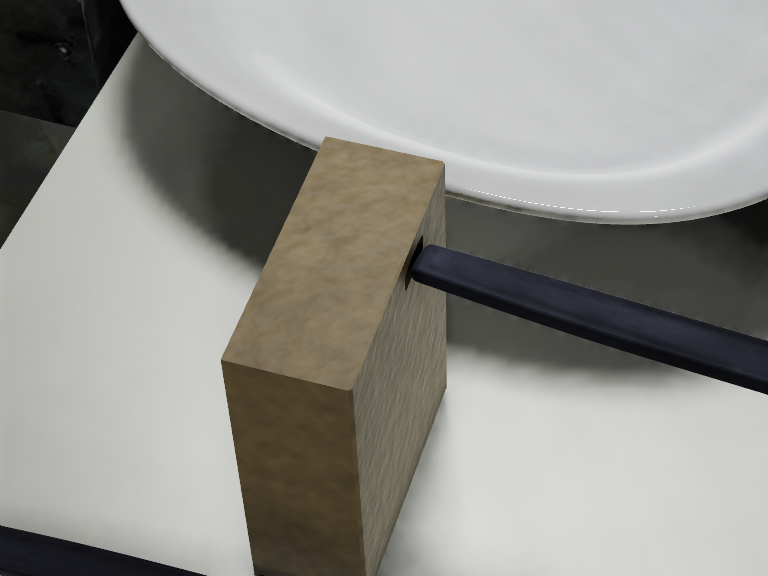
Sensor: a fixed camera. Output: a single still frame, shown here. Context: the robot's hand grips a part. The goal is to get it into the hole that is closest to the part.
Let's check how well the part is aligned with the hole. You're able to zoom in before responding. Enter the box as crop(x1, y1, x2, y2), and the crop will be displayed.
crop(380, 180, 600, 400)
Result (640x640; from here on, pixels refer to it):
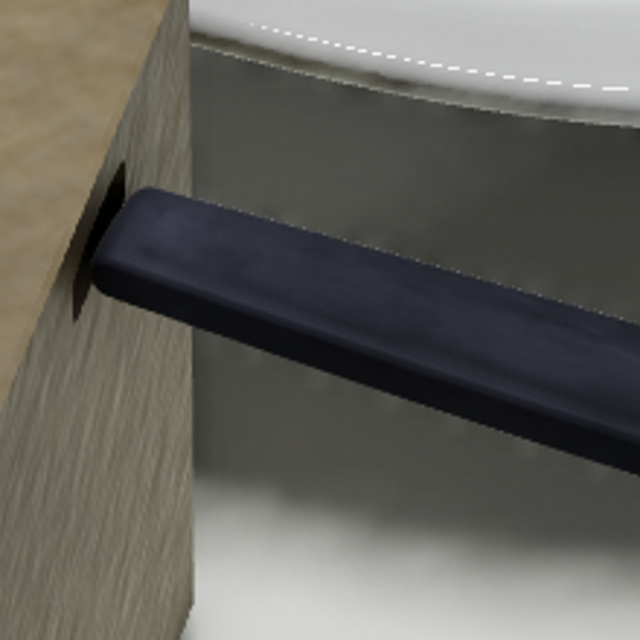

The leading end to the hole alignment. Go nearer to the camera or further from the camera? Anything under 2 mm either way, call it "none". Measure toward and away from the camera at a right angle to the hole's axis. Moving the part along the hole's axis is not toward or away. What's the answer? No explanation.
none

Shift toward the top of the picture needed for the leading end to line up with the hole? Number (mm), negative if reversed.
-0.5

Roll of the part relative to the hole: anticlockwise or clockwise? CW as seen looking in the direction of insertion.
clockwise

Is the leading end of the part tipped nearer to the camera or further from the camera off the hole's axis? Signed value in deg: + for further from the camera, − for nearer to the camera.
1

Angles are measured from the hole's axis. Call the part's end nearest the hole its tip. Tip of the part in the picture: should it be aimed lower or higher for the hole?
lower

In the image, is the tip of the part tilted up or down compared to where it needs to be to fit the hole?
up
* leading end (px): (107, 232)
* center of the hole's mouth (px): (99, 238)
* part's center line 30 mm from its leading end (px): (531, 362)
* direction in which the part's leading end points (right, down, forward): [-0.93, -0.29, 0.24]
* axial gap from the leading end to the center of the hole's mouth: 0.6 mm
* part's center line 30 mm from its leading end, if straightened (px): (541, 330)
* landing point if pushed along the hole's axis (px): (99, 230)
